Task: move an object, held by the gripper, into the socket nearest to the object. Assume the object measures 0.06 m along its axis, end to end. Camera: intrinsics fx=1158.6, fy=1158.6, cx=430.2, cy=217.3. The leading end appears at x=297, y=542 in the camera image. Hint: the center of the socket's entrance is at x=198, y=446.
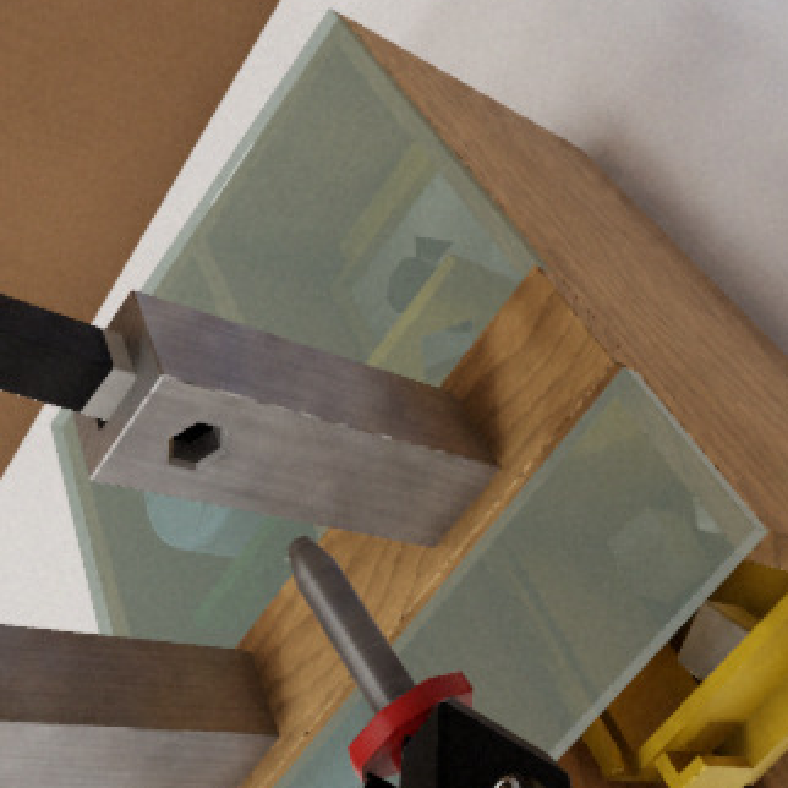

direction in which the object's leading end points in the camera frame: [-0.55, -0.62, 0.56]
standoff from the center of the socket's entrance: 20.4 mm
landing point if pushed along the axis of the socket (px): x=253, y=438
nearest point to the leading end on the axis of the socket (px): x=237, y=553

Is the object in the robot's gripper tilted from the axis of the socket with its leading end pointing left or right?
left

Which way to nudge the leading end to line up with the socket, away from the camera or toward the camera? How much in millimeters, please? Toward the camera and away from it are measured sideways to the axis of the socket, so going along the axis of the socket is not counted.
toward, 3.1 mm

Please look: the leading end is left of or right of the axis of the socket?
right

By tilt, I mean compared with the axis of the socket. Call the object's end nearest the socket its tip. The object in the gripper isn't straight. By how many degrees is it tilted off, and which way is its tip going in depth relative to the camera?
11°, tip toward the camera

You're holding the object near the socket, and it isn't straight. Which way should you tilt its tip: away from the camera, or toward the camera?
away
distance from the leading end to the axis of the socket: 8.3 mm
